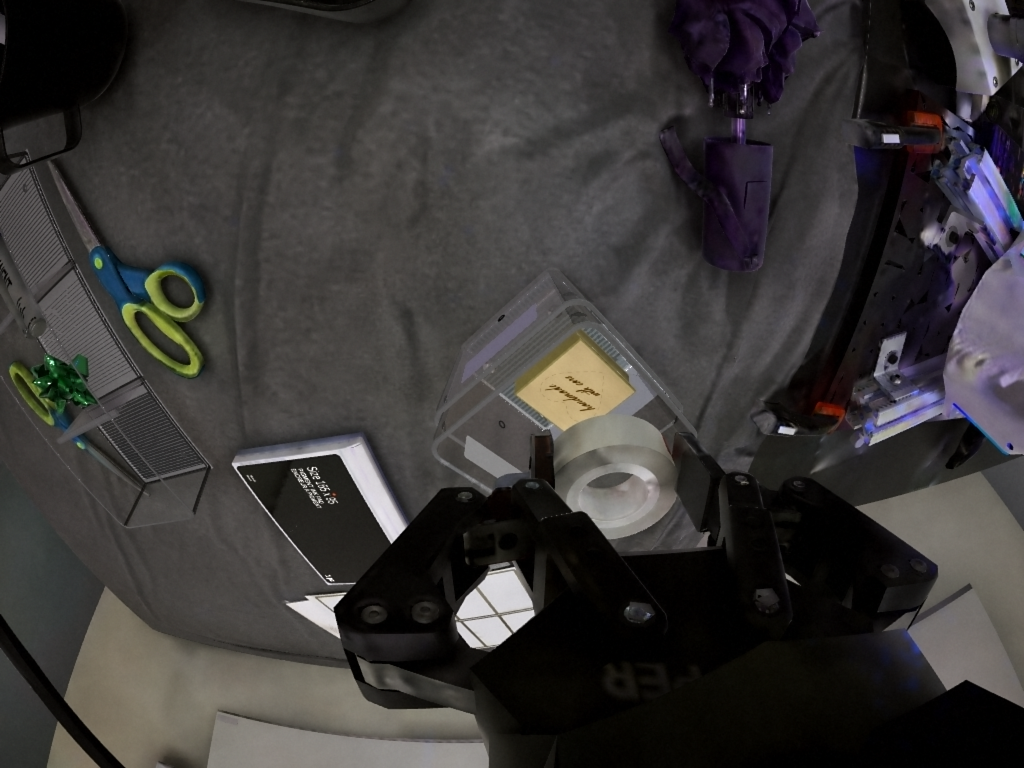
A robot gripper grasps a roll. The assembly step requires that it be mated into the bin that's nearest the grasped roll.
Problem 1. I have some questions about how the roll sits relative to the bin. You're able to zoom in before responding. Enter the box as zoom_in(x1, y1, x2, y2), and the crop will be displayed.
zoom_in(360, 120, 830, 590)
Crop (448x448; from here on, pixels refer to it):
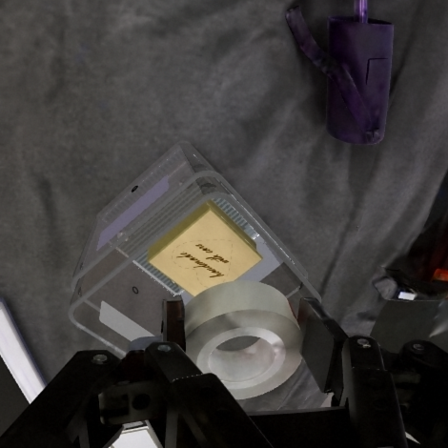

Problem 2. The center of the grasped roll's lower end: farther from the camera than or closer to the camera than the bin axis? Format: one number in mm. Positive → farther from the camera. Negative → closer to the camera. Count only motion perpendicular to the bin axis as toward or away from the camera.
-9.7

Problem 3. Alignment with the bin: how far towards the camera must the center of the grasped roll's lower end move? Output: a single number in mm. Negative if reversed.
-9.7

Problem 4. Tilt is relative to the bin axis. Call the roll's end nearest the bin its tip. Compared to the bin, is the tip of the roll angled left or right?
Right.

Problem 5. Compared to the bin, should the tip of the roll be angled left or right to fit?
Left.

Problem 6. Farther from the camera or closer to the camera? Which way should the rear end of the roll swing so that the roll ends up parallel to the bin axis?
Farther
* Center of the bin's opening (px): (201, 311)
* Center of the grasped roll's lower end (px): (235, 328)
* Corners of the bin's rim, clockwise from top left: (66, 315), (217, 190), (322, 304), (189, 390)
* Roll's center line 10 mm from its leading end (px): (238, 344)
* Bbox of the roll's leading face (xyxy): [174, 280, 293, 369]
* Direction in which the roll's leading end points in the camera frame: [0.02, -0.53, 0.85]
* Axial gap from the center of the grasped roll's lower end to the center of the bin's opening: 25.9 mm
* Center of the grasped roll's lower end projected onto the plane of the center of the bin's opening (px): (223, 290)
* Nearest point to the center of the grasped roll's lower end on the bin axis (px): (211, 350)
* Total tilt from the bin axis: 6.1°
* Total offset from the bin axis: 16.2 mm
